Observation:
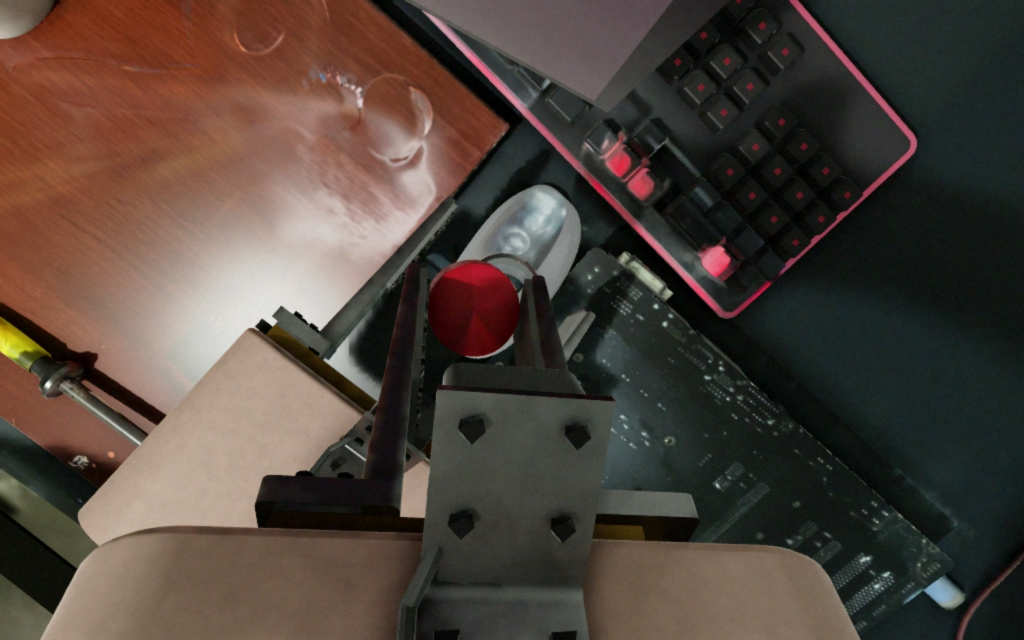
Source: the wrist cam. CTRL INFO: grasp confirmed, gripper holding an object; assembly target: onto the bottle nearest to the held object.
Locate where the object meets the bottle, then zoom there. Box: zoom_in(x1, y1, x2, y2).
zoom_in(350, 200, 570, 420)
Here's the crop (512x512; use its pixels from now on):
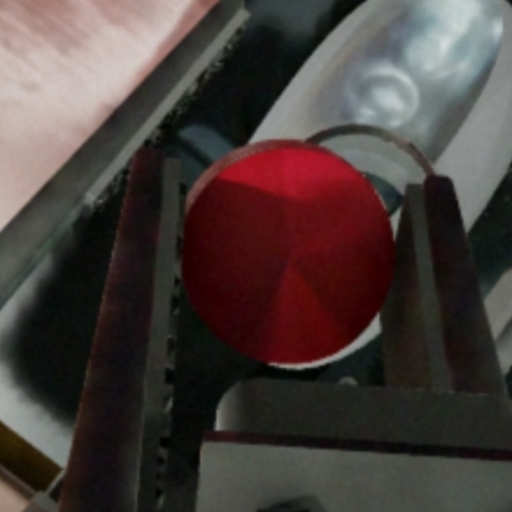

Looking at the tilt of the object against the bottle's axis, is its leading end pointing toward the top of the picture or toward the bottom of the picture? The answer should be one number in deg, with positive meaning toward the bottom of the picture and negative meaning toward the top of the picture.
4

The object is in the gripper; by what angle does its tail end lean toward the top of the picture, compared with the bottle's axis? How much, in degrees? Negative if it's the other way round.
4

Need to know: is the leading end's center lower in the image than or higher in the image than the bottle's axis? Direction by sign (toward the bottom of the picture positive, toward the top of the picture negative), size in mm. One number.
0.5

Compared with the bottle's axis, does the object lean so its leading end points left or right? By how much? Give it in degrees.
8° left

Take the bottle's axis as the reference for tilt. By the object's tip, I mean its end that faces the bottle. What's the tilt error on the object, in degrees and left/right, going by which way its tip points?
8° left

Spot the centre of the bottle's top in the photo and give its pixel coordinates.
(351, 233)

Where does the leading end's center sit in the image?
(281, 242)

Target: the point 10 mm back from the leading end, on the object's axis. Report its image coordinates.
(286, 251)

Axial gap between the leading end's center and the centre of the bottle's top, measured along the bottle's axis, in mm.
Unclear from nearly end-on: about 1 to 24 mm. A side view would settle it.

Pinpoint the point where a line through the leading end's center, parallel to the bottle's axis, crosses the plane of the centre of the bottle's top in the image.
(284, 236)

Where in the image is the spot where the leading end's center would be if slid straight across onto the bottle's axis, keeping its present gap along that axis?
(350, 239)

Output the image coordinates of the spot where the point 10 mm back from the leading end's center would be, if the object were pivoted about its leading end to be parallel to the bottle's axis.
(275, 256)
